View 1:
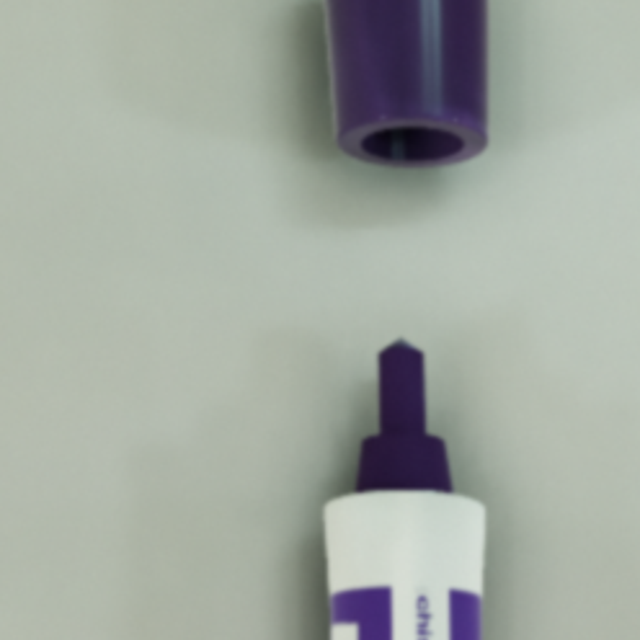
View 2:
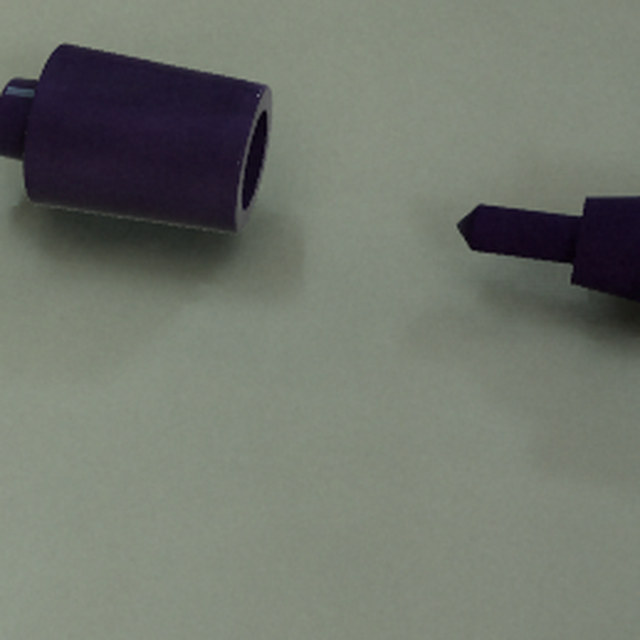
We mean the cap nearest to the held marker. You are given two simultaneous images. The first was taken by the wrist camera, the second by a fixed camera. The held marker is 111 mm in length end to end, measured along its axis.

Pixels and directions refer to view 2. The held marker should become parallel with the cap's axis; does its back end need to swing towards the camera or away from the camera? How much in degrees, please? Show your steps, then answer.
If it were straight, the held marker would be seen about 88° from end-on
It's seen about 86° from end-on
Its back end leans 88 - 86 = 2° towards the camera, so its leading end points away from the camera
Answer: 2 deg away
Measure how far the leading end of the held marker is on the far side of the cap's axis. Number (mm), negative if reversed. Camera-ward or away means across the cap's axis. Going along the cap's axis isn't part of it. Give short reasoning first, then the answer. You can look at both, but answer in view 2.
View 2: leading end at x=455, y=224, cap at x=254, y=160
View 1: leading end at x=400, y=337, cap at x=412, y=144
Let g be the gap along the axis, d the offset away from view 2's camera, and s the offset downward in view 2
s ≈ 3.0 mm
In view 2 it looks 21.7 mm out along the axis: 0.99 g + 0.15 d = 21.7
In view 1 it looks -1.8 mm across the axis (right is positive): 0.74 d - 0.68 s = -1.8
Solving: g = 21.9 mm, d = 0.3 mm
Answer: 0.3
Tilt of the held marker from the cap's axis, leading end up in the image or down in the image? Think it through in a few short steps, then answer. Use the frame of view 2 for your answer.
Leading end at x=455, y=224
10 mm back along its center line: x=557, y=237
If it were straight, that would be at x=555, y=243
The difference has a component of 5.5 px up in the image
At about 9.78 px/mm, that's 5.5 / 9.78 = 0.6 mm
Its back end leans asin(0.6 / 10) = 3° that way, so its leading end points down in the image
Answer: down
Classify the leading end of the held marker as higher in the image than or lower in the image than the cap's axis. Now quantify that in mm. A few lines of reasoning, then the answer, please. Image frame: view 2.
Leading end at x=455, y=224, cap at x=254, y=160
Gap along the axis ≈ 21.9 mm
Pushed straight in, it lands at x=249, y=187
Its miss has a component of 27.3 px down in the image
Scale that way ≈ 9.17 px/mm
Offset = 27.3 / 9.17 = 3.0 mm
Answer: 3.0 mm lower
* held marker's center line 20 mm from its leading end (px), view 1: x=404, y=514
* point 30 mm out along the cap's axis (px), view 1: x=418, y=405
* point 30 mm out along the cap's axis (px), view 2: x=543, y=211
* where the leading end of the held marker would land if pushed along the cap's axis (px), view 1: x=395, y=151
